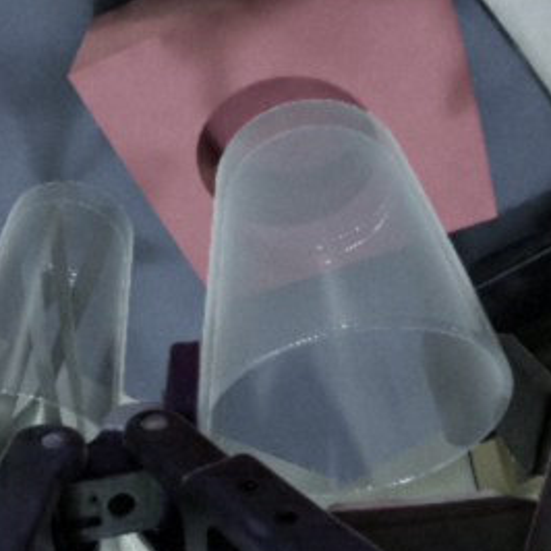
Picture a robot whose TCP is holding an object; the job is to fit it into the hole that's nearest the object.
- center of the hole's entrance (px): (288, 157)
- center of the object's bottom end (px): (310, 178)
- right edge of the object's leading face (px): (400, 163)
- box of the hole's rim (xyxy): [196, 76, 378, 226]
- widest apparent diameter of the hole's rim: 182 px
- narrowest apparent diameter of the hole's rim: 149 px
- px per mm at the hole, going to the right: 2.7
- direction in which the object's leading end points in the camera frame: [-0.02, -0.67, 0.74]
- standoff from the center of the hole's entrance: 21.2 mm
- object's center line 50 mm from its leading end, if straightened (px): (329, 284)
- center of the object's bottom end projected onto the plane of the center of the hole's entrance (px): (303, 144)
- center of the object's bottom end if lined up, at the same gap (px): (293, 192)
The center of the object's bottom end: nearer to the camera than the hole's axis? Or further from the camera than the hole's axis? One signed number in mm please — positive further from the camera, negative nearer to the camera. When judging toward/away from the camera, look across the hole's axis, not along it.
-4.7
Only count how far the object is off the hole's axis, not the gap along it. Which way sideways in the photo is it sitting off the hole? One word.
right
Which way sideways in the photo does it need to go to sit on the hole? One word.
left
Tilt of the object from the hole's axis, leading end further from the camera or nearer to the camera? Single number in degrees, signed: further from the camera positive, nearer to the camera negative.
0
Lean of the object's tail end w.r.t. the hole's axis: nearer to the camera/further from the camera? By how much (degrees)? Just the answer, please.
0°
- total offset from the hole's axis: 7.9 mm
